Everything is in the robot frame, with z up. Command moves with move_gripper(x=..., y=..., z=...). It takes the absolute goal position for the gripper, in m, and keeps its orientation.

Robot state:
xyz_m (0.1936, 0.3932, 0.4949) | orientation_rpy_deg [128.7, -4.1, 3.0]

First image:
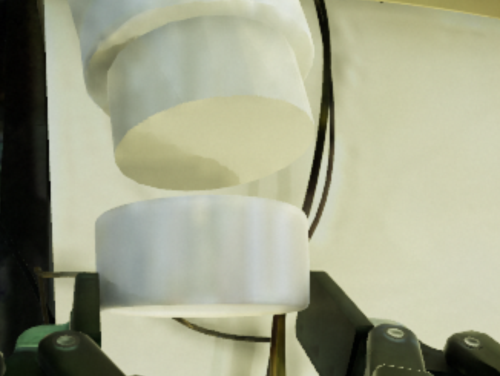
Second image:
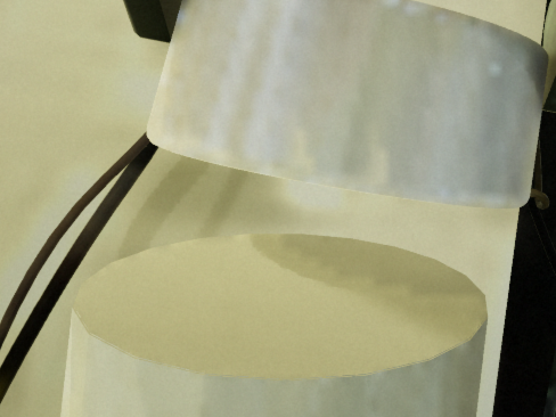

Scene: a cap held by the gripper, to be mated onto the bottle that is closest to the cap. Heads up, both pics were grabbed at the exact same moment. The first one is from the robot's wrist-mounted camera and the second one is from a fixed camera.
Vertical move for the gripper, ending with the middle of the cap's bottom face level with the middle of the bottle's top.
move_gripper(x=0.1936, y=0.3932, z=0.4817)

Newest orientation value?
[128.7, -4.1, 3.0]

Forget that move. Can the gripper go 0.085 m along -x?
move_gripper(x=0.1086, y=0.3932, z=0.4949)
